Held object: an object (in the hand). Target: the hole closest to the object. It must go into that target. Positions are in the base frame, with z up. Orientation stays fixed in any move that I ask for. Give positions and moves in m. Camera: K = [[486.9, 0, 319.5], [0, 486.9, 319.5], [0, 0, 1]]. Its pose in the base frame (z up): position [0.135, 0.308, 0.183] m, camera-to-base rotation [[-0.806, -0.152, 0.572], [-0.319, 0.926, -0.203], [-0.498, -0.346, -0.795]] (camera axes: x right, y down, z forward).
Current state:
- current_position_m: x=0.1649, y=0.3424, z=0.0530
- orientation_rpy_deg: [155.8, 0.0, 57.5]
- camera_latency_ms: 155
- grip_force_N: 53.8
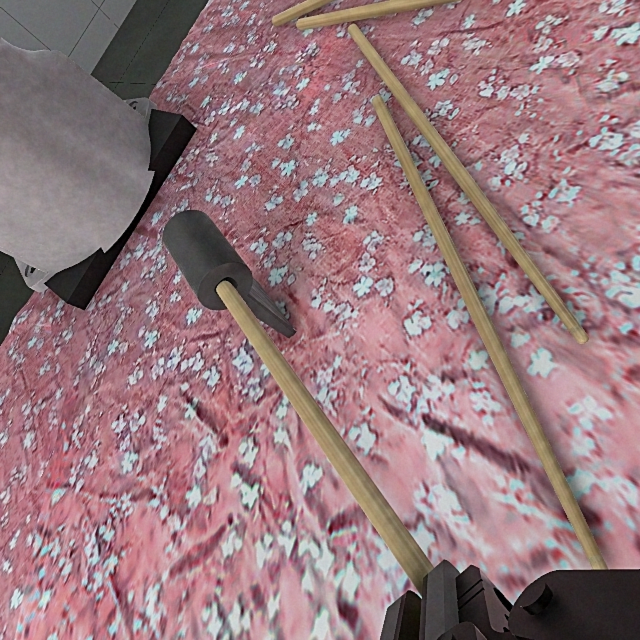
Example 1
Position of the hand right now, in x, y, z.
x=0.1649, y=0.3424, z=0.0530

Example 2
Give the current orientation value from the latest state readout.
[155.8, 0.0, 57.5]

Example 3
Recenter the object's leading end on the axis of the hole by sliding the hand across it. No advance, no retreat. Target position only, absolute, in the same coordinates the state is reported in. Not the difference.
x=0.1661, y=0.3444, z=0.0430
